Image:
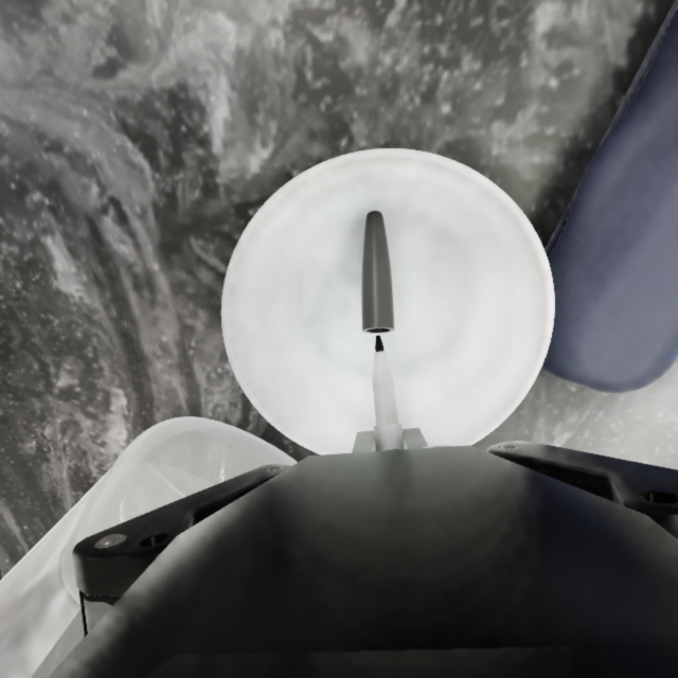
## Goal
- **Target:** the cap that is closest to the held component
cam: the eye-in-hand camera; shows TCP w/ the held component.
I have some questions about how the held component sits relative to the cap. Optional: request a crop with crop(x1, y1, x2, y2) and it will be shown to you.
crop(310, 300, 420, 410)
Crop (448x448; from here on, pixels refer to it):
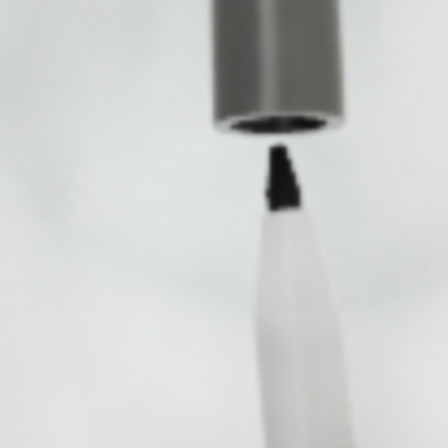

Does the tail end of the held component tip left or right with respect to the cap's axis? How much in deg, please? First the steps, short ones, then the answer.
Leading end at (277, 142)
20 mm back along its center line: (300, 347)
If it were straight, that would be at (284, 348)
The difference has a component of 15.2 px right
At about 10.65 px/mm, that's 15.2 / 10.65 = 1.4 mm
Its tail end leans asin(1.4 / 20) = 4° that way, so its leading end points left
Answer: Right, 4 degrees

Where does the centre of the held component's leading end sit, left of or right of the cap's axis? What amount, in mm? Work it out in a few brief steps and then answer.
Leading end at (277, 142), cap at (279, 125)
Gap along the axis ≈ 1.7 mm
Pushed straight in, it lands at (277, 125)
Its miss has a component of 2.3 px left
Scale that way ≈ 10.42 px/mm
Offset = 2.3 / 10.42 = 0.2 mm
Answer: Left, 0.2 mm
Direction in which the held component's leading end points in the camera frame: [-0.09, -0.98, 0.18]
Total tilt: 4 degrees
